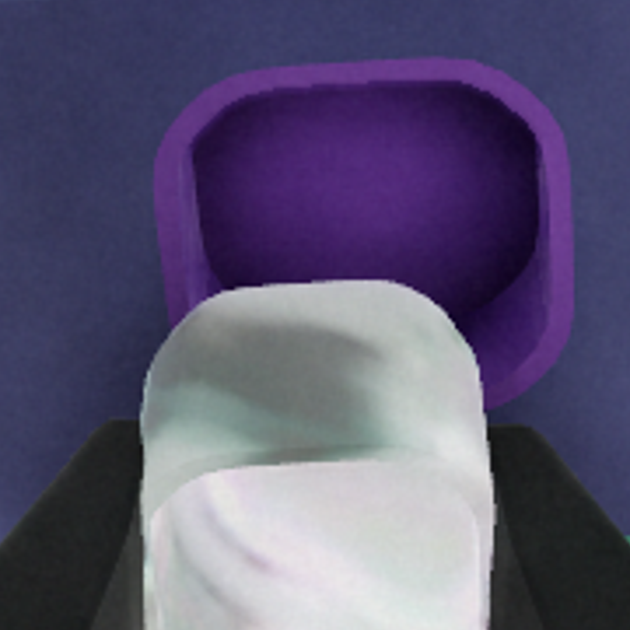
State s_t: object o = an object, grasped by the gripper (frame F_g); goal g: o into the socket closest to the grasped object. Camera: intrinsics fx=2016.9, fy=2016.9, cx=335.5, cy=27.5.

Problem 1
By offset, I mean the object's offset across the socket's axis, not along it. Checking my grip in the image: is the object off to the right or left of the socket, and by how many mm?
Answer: Left, 3 mm
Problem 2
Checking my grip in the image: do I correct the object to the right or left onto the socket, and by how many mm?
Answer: Right, 3 mm
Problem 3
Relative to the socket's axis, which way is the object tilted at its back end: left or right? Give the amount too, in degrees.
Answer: 1 degree right
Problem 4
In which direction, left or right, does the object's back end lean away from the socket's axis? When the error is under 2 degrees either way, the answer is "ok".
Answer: ok
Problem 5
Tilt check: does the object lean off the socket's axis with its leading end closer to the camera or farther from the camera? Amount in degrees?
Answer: 7 degrees closer
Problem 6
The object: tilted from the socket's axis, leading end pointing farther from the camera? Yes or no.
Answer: No
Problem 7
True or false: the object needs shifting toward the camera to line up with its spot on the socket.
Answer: True
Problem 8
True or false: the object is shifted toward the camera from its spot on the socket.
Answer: False
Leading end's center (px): (317, 383)
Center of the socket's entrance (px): (366, 248)
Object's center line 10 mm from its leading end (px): (317, 500)
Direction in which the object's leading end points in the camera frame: [0.00, -0.51, 0.86]
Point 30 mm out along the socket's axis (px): (368, 557)
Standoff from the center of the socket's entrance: 7 mm
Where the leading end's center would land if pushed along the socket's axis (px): (319, 323)
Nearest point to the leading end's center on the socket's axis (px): (366, 305)
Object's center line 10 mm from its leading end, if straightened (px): (314, 483)
